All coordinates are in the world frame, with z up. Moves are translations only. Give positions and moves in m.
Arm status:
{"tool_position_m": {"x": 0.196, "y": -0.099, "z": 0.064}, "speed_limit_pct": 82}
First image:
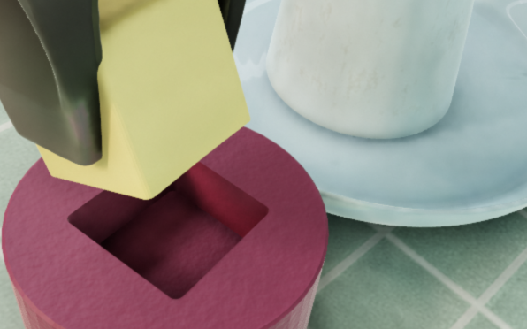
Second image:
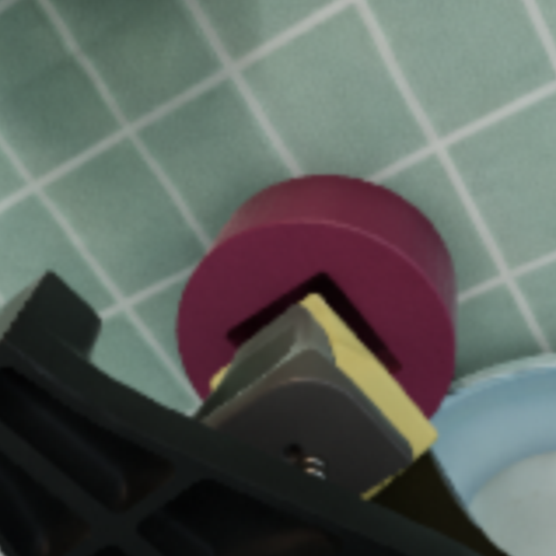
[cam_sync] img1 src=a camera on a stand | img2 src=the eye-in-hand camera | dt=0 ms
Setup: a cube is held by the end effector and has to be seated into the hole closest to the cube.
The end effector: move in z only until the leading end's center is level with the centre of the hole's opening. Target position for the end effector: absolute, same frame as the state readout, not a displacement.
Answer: {"x": 0.196, "y": -0.099, "z": 0.041}

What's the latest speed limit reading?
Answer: 82%
